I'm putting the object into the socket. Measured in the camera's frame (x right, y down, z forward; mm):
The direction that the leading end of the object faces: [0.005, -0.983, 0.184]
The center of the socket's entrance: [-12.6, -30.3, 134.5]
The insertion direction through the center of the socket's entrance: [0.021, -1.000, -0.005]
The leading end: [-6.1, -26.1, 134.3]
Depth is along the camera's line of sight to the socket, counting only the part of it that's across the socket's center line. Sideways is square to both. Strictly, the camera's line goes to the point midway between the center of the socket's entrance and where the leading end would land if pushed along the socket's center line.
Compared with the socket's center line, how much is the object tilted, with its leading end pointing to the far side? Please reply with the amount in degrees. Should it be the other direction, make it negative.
11.0
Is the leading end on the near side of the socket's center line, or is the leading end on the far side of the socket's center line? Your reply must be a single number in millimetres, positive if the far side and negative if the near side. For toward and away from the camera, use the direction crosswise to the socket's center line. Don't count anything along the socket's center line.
-1
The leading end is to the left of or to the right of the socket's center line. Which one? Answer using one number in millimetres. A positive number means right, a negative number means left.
7
